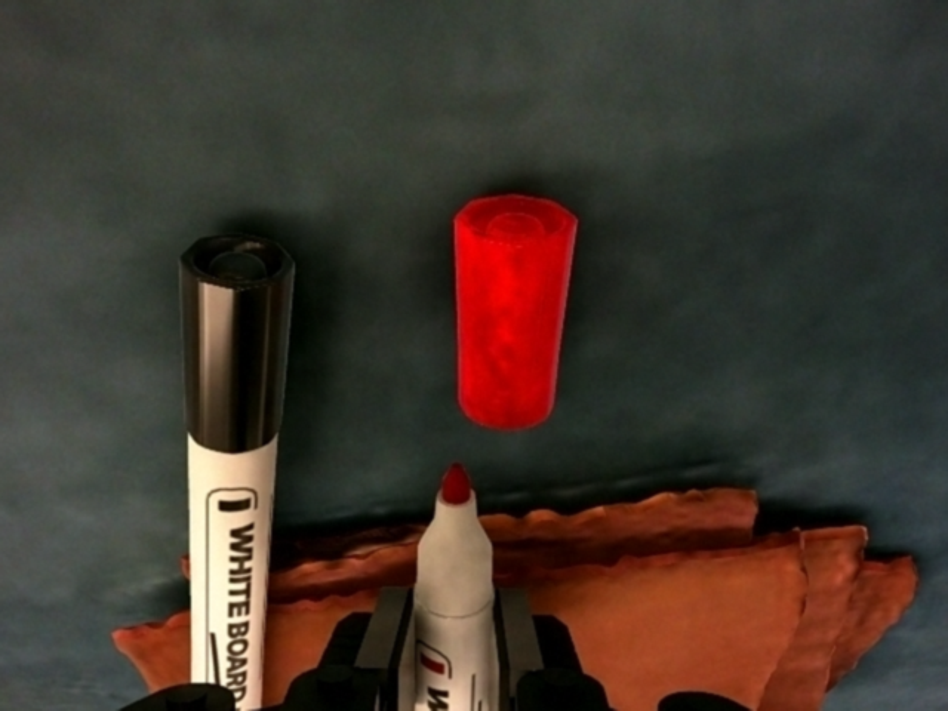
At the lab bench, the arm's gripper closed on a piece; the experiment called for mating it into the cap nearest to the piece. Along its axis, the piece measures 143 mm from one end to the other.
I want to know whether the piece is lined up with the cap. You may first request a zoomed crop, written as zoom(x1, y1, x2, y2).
zoom(290, 310, 630, 650)
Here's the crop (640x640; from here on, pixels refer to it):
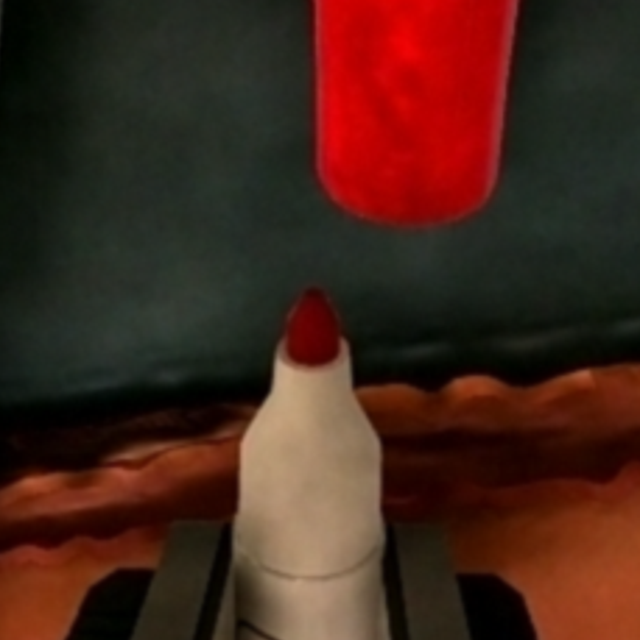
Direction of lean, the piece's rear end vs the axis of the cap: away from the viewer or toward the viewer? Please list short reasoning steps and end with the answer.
Leading end at [314, 292]
30 mm back along its center line: [308, 557]
If it were straight, that would be at [311, 529]
The difference has a component of 29.6 px toward the viewer
At about 8.35 px/mm, that's 29.6 / 8.35 = 3.5 mm
Its rear end leans asin(3.5 / 30) = 7° that way, so its leading end points away from the viewer
Answer: toward
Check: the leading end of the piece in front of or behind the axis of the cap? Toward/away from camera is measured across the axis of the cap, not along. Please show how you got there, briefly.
Leading end at [314, 292], cap at [407, 172]
Gap along the axis ≈ 11.0 mm
Pushed straight in, it lands at [315, 190]
Its miss has a component of 21.1 px toward the viewer
Scale that way ≈ 7.2 px/mm
Offset = 21.1 / 7.2 = 2.9 mm
Answer: in front
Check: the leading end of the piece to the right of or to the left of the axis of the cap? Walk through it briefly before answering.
Leading end at [314, 292], cap at [407, 172]
Gap along the axis ≈ 11.0 mm
Pushed straight in, it lands at [315, 190]
Its miss has a component of 91.3 px to the left
Scale that way ≈ 12.13 px/mm
Offset = 91.3 / 12.13 = 7.5 mm
Answer: left
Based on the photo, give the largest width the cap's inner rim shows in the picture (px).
157 px
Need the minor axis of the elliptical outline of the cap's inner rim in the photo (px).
92 px
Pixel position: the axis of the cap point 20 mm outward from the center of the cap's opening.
[397, 350]
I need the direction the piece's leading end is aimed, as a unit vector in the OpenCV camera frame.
[0.03, -0.90, -0.44]
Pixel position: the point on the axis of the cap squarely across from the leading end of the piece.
[402, 273]
